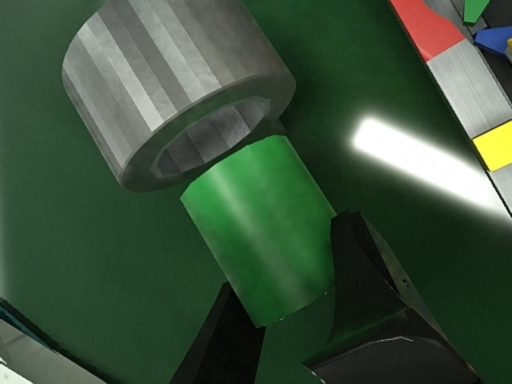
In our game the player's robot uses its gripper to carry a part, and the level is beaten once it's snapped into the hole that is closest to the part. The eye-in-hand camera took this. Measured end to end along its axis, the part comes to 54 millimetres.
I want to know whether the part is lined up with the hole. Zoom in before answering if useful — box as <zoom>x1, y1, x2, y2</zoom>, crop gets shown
<zoom>70, 80, 350, 360</zoom>
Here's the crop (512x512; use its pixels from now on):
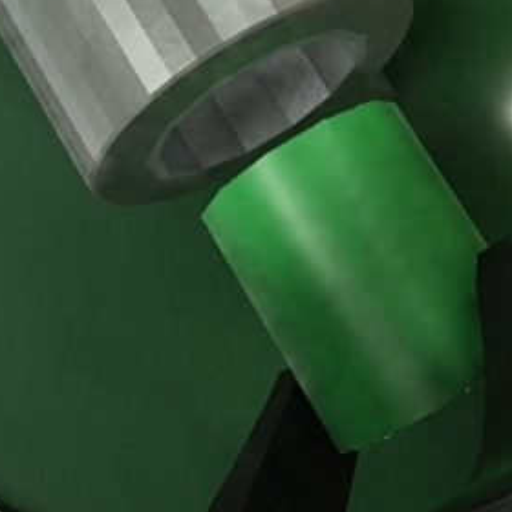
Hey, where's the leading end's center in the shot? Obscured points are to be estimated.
(299, 164)
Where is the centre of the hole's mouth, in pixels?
(261, 109)
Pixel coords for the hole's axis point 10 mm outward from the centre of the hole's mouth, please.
(286, 149)
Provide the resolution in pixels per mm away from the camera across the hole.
1.5
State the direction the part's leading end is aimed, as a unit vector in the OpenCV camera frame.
[-0.52, -0.84, 0.13]
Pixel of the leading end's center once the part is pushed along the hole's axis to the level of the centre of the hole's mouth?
(268, 113)
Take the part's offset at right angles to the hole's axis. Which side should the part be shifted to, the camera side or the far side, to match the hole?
The camera side, 5 mm.
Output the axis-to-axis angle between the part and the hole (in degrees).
0°
